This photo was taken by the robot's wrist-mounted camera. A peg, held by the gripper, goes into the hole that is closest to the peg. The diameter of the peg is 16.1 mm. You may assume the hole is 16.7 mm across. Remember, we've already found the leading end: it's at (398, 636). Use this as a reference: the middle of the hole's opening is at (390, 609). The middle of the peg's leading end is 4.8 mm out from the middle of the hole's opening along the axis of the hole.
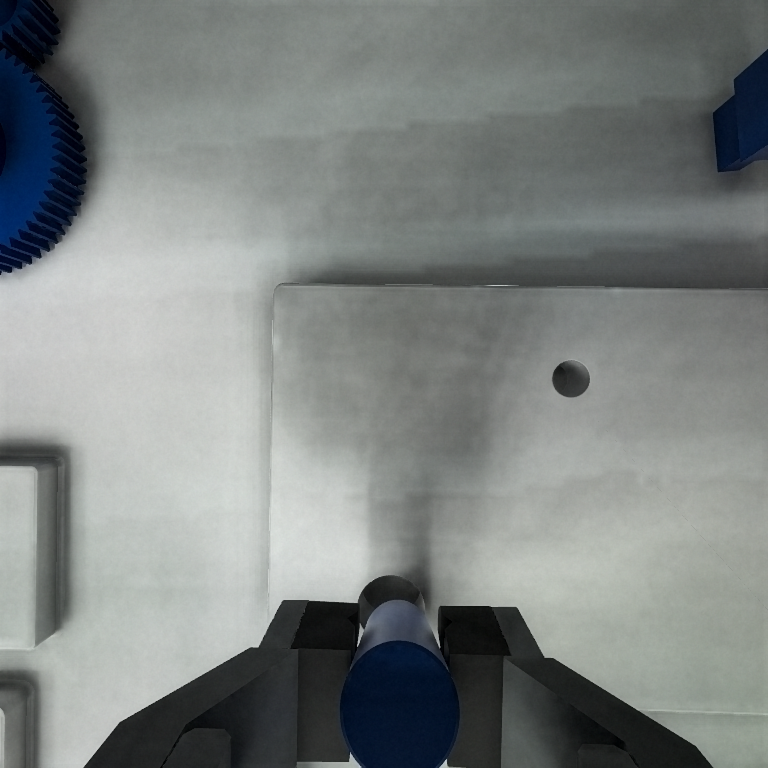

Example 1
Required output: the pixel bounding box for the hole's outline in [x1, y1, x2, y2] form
[358, 576, 423, 643]
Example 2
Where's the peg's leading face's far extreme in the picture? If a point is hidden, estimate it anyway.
(398, 676)
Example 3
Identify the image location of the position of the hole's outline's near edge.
(390, 575)
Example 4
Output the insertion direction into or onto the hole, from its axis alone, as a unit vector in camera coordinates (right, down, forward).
[0.02, 0.00, 1.00]
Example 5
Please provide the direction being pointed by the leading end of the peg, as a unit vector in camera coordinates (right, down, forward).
[0.03, 0.35, 0.94]
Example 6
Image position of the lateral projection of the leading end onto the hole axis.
(390, 619)
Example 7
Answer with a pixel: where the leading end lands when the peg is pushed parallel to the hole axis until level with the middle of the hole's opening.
(397, 625)
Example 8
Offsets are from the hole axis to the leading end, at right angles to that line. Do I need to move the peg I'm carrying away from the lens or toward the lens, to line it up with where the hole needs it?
I need to move it toward the lens.
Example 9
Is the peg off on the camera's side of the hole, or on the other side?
the other side
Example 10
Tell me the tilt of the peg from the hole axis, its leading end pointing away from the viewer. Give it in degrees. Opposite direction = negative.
20.6
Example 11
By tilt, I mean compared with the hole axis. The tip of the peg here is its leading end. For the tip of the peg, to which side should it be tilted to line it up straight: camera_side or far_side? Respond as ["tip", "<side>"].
["tip", "camera_side"]
